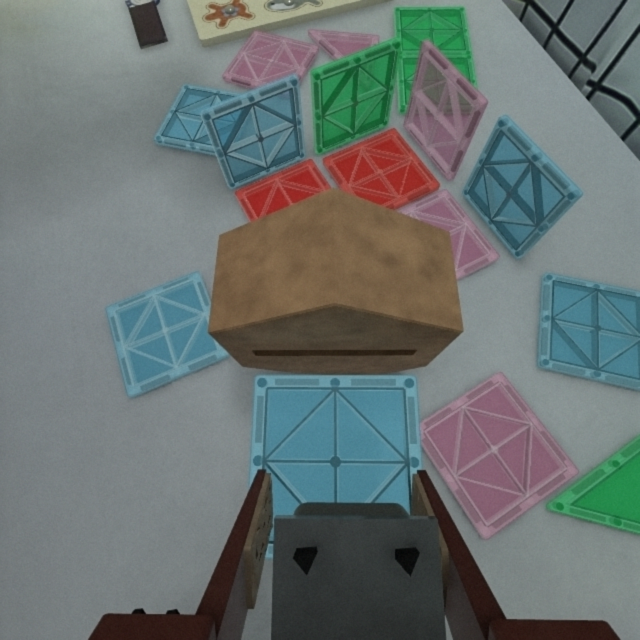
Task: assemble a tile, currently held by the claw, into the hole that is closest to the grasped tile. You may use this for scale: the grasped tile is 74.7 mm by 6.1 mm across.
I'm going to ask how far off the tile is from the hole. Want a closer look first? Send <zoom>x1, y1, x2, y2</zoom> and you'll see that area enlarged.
<zoom>210, 300, 520, 610</zoom>
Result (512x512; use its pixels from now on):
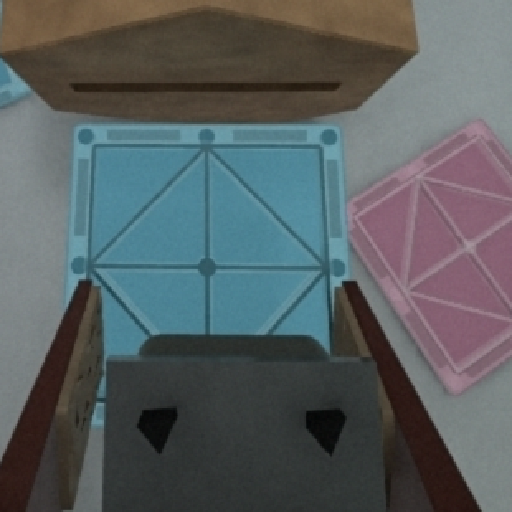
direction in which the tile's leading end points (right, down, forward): [0.01, -0.96, 0.27]
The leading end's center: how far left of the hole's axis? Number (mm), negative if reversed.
-0.4
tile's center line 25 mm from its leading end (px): (207, 217)
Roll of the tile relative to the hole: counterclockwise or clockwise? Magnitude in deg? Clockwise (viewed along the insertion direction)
clockwise, 0.1°
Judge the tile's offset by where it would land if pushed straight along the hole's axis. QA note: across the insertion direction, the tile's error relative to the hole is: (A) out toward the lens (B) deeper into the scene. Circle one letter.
A
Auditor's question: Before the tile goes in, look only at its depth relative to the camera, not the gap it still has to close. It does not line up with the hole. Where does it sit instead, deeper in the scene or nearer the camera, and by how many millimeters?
Nearer the camera, 5.2 mm
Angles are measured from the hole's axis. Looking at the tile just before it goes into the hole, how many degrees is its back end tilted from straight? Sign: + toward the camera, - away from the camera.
-4.8°
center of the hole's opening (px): (204, 87)
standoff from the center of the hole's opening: 12.3 mm
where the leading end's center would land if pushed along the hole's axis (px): (206, 82)
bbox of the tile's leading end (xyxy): [75, 123, 339, 126]
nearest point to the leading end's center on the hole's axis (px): (205, 128)
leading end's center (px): (206, 124)
